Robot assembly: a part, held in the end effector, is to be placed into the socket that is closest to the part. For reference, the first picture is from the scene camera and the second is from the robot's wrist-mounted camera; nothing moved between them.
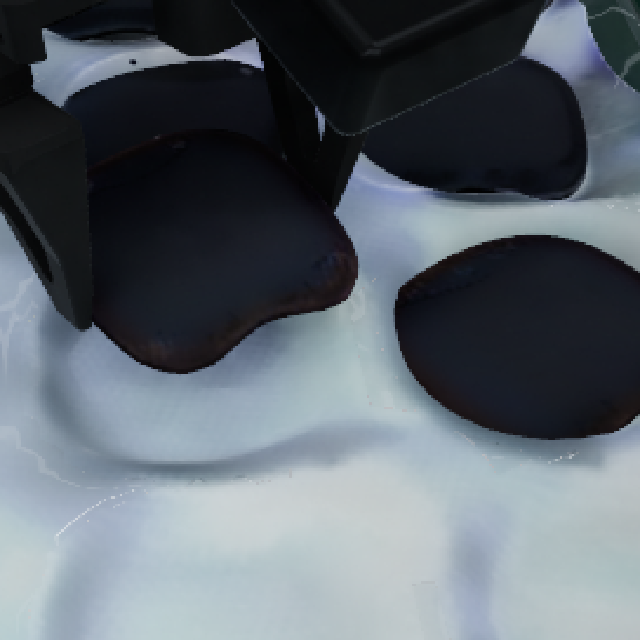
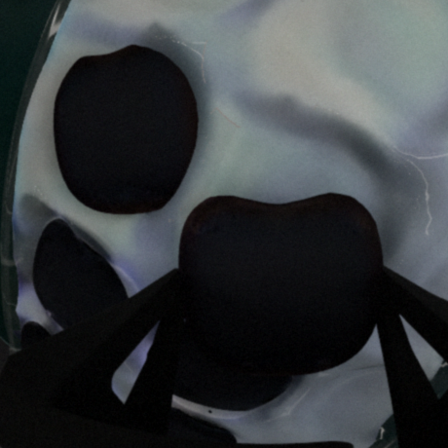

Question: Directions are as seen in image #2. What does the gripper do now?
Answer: Tilt the part's back end 9.0 degrees away from the camera, pivoting on its leading end. Shift the part 17.3 mm right and 9.1 mm toward the camera. Then slide it straight in.

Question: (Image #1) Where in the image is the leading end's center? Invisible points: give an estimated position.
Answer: [198, 248]

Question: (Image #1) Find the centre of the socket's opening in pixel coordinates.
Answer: [172, 350]

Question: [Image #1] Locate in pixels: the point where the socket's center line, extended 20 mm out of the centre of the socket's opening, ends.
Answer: [170, 297]

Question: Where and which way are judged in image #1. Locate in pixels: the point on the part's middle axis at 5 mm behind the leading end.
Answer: [199, 235]

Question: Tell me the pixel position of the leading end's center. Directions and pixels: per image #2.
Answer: [279, 289]

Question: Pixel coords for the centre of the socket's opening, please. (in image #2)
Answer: [316, 239]

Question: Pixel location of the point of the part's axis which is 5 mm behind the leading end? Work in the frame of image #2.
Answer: [279, 294]

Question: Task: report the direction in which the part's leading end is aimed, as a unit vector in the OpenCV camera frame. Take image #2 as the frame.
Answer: [0.02, -0.14, 0.99]

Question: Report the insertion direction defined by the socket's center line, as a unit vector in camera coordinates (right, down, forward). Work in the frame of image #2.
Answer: [0.01, -0.29, 0.96]

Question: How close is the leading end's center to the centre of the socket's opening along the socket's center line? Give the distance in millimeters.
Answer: 21.1 mm

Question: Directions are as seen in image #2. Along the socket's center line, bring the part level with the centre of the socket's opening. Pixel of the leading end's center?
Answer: [279, 263]

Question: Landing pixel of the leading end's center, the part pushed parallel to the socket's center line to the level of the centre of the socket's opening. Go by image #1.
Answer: [198, 304]

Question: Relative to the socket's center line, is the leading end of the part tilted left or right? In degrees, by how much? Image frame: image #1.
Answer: 5.4 degrees left

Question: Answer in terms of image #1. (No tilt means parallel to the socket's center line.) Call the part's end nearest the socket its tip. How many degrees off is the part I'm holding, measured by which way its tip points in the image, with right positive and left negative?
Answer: -5.4°
